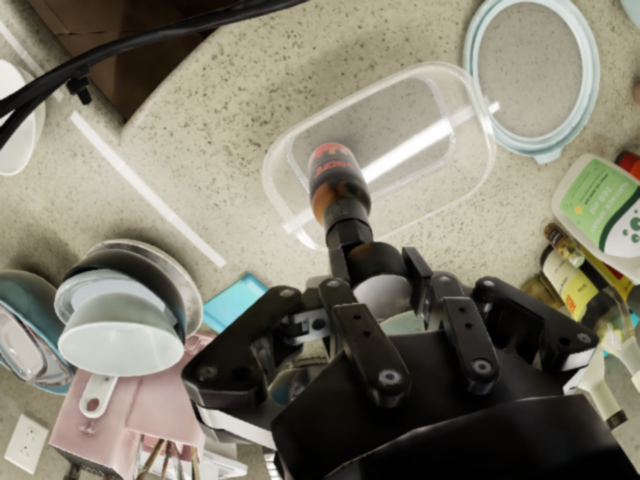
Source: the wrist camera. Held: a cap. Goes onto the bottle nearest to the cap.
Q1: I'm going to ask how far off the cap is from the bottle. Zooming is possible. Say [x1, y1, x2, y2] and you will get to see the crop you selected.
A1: [310, 210, 430, 330]
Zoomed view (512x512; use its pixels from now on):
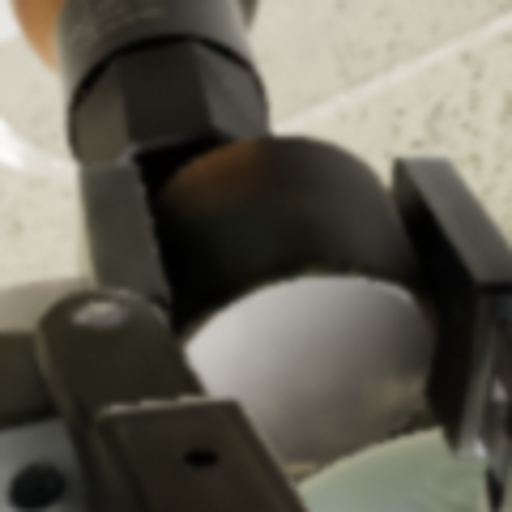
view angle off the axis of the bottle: 39°
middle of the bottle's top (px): [189, 215]
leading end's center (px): [266, 242]
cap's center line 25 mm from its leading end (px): [302, 381]
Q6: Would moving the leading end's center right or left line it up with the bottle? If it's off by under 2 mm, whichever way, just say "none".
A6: left
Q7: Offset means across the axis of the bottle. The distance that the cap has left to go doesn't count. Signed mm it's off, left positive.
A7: -8.9 mm
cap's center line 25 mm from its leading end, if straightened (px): [303, 380]
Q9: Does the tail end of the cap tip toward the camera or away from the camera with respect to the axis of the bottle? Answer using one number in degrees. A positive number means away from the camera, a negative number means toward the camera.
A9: 0
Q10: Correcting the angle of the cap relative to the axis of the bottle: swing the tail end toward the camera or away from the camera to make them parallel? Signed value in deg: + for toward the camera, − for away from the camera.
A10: 0
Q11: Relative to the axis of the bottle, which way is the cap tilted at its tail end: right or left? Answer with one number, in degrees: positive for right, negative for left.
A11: 0
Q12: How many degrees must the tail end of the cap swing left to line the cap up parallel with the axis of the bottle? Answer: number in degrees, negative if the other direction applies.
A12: 0
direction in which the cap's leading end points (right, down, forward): [-0.04, -0.56, 0.83]
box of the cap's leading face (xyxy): [134, 133, 395, 339]
